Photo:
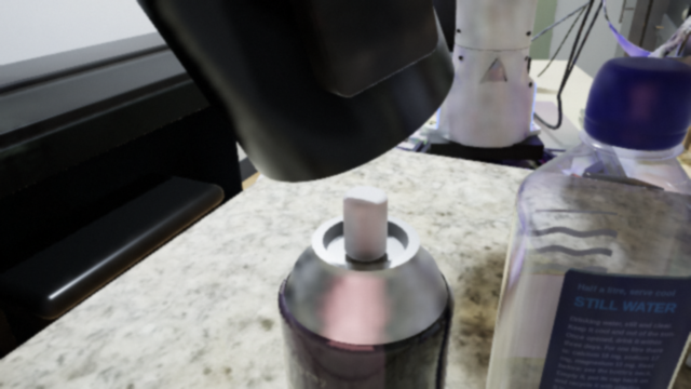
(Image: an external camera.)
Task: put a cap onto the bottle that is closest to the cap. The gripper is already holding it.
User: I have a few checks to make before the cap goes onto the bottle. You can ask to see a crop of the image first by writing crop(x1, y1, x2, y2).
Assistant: crop(200, 20, 500, 320)
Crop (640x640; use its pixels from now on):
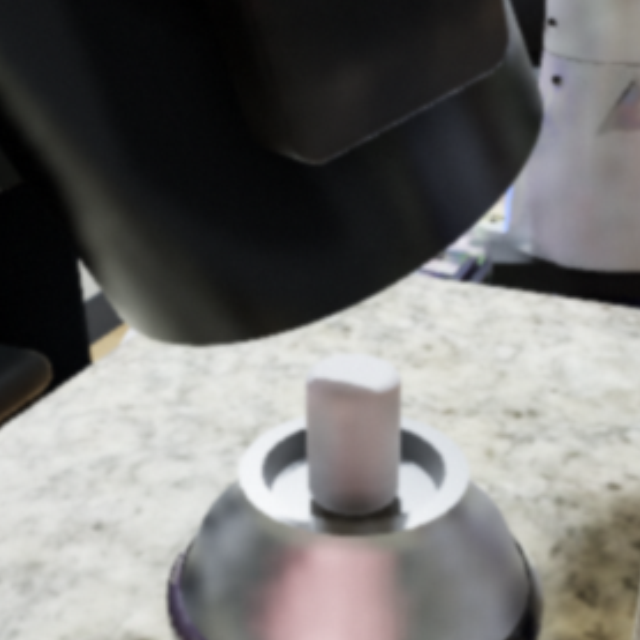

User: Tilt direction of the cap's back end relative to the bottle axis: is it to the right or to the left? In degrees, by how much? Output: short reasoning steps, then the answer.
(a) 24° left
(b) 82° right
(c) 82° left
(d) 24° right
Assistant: Bottom at (315, 185)
10 mm back along its center line: (275, 108)
If it were straight, that would be at (313, 93)
The difference has a component of 37.7 px to the left
At about 9.48 px/mm, that's 37.7 / 9.48 = 4.0 mm
Its back end leans asin(4.0 / 10) = 24° that way, so its bottom points to the right
So: a

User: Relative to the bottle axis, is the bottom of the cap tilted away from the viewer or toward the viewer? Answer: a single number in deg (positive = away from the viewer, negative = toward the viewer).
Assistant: 12

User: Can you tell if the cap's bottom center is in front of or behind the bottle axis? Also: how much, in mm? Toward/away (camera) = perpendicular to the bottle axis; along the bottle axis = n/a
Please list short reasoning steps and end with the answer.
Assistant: Bottom at (315, 185), bottle at (353, 371)
Gap along the axis ≈ 24.9 mm
Pushed straight on, it lands at (319, 384)
Its miss has a component of 12.8 px toward the viewer
Scale that way ≈ 3.81 px/mm
Offset = 12.8 / 3.81 = 3.4 mm
So: In front, 3.4 mm

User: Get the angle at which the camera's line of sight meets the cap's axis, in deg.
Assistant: 64°

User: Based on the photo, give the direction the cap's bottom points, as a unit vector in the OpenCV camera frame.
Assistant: [0.42, 0.71, 0.57]

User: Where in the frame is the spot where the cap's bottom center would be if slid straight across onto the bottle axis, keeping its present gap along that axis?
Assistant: (352, 175)
